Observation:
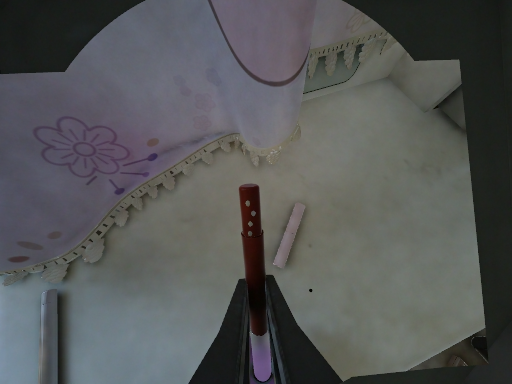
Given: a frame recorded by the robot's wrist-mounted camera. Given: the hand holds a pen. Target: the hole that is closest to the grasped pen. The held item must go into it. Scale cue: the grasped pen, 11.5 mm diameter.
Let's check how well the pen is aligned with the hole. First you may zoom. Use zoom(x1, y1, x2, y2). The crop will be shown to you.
zoom(220, 284, 320, 384)
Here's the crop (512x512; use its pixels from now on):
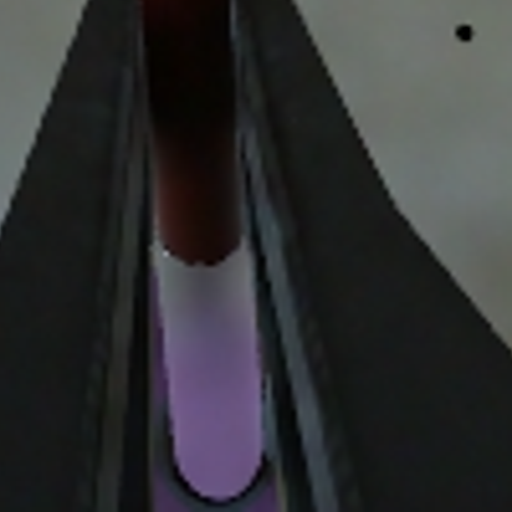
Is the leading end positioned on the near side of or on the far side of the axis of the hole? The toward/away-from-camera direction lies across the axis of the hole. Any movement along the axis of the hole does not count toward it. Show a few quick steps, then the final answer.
Leading end at (218, 442), hole at (217, 434)
Gap along the axis ≈ 3.4 mm
Pushed straight in, it lands at (220, 462)
Its miss has a component of 28.1 px to the near side
Scale that way ≈ 9.17 px/mm
Offset = 28.1 / 9.17 = 3.1 mm
So: near side
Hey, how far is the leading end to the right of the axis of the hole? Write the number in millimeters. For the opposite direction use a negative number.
0.1
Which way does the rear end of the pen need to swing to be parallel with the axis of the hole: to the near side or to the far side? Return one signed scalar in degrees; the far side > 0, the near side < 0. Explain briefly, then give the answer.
If it were straight, the pen would be seen about 33° from end-on
It's seen about 27° from end-on
Its rear end leans 33 - 27 = 6° to the near side, so its leading end points to the far side
So: 6
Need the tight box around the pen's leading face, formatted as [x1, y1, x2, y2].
[174, 388, 262, 502]
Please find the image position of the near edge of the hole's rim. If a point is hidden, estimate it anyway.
(223, 505)
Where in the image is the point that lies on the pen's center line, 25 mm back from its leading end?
(208, 309)
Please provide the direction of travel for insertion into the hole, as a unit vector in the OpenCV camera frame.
[0.08, 0.98, 0.19]
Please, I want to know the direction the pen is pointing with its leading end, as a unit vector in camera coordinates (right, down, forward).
[0.06, 0.96, 0.28]
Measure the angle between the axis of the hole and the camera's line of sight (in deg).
33
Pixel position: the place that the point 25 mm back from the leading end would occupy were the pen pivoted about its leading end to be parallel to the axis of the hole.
(204, 287)
